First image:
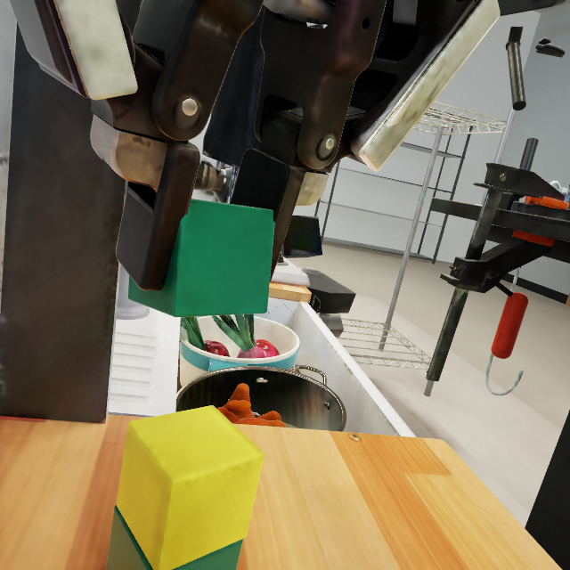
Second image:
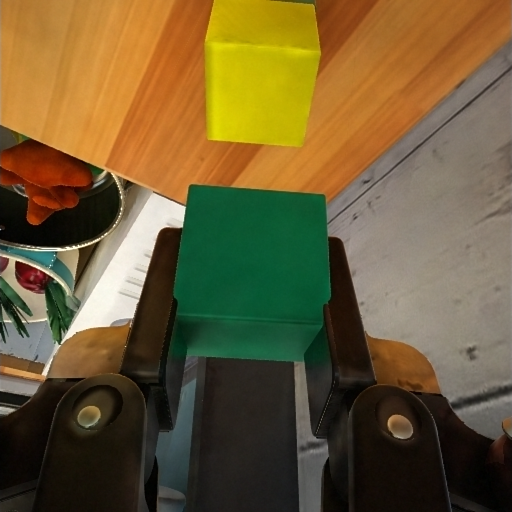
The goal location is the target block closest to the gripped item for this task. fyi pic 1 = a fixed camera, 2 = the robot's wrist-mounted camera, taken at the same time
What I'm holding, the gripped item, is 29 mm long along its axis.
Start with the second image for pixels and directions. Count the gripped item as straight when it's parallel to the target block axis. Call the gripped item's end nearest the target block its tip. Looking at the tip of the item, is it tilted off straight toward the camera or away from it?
Toward
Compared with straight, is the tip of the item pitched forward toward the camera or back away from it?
The tip is pitched forward toward the camera.
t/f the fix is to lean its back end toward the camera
true
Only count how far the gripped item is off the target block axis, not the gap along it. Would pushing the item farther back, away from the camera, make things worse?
Yes
